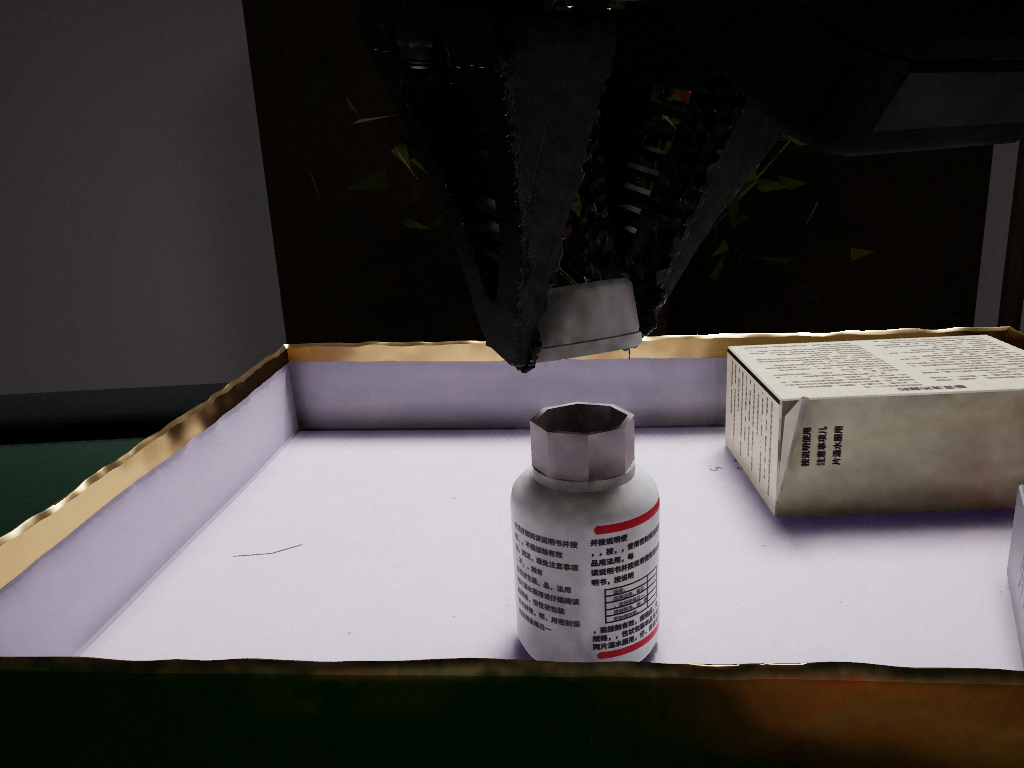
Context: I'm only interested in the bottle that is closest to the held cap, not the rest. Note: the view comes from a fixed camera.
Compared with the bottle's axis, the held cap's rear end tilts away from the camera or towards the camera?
away

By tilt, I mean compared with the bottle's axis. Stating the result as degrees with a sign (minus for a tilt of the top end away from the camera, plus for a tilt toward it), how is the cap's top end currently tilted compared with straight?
-12°

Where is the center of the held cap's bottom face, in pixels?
(577, 353)

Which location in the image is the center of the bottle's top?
(582, 417)

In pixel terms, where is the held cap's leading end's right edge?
(642, 343)

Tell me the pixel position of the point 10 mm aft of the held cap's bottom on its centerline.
(571, 310)

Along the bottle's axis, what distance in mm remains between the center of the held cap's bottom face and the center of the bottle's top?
15.5 mm

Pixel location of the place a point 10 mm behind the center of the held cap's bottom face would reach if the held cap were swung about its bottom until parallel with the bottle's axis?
(576, 311)

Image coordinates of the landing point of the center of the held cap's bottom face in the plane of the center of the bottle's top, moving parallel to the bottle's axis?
(579, 417)

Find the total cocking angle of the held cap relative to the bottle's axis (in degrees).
14
